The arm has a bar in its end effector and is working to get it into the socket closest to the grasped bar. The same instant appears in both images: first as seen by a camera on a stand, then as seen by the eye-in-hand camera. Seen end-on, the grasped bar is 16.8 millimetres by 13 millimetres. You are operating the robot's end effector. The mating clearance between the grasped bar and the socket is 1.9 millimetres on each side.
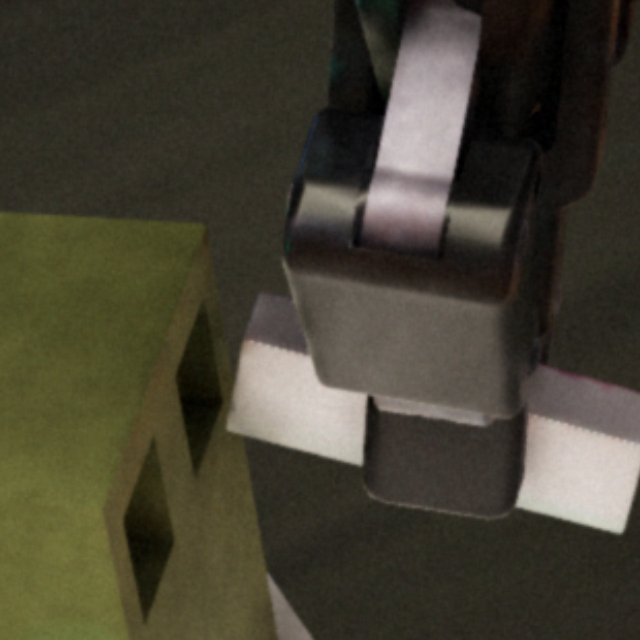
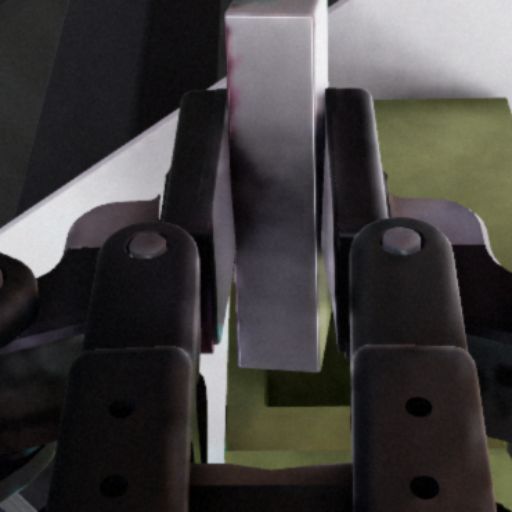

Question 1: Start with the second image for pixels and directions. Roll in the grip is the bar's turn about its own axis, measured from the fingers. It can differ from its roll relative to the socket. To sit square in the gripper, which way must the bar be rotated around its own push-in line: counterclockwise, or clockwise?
It must be rotated counterclockwise, by 8.0 degrees.

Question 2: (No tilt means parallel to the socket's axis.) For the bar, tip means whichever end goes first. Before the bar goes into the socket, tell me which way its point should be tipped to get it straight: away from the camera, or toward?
Away

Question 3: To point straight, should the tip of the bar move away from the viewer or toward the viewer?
away

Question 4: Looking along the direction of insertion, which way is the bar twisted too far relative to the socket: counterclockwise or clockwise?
clockwise

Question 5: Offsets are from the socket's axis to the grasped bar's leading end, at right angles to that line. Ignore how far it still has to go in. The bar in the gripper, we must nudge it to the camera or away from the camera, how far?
Away from the camera, 1.8 mm.

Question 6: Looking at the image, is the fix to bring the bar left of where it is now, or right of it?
The fix is to bring it right.

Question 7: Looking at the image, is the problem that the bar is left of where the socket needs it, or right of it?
It's left of it.

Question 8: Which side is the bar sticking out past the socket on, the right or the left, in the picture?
left
